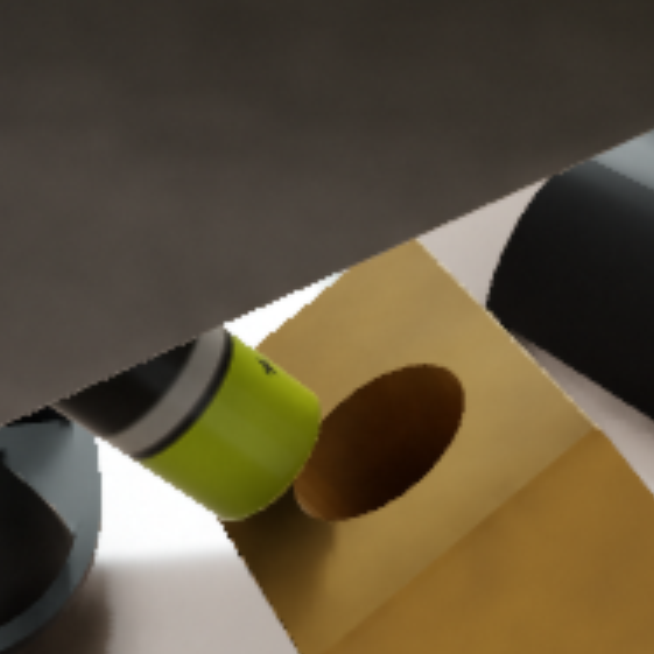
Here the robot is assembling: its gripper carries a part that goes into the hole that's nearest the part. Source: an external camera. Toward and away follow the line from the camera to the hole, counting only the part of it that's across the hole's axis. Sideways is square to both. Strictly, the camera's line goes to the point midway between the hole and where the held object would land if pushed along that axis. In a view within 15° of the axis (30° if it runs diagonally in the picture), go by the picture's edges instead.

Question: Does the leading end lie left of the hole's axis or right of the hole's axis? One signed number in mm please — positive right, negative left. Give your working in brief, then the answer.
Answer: Leading end at (283, 467), hole at (378, 440)
Gap along the axis ≈ 1.0 mm
Pushed straight in, it lands at (293, 477)
Its miss has a component of 87.2 px left
Scale that way ≈ 15.22 px/mm
Offset = 87.2 / 15.22 = 5.7 mm
Answer: -5.7
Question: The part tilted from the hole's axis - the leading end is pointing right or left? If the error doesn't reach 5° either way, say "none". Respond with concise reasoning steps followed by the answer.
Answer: Leading end at (283, 467)
10 mm back along its center line: (163, 383)
If it were straight, that would be at (186, 369)
The difference has a component of 26.5 px left
At about 16.08 px/mm, that's 26.5 / 16.08 = 1.6 mm
Its tail end leans asin(1.6 / 10) = 9° that way, so its leading end points right
Answer: Right
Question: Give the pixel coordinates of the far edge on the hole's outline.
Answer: (340, 402)
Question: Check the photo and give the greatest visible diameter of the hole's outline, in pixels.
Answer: 203
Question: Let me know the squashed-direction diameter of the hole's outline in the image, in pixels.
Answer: 111
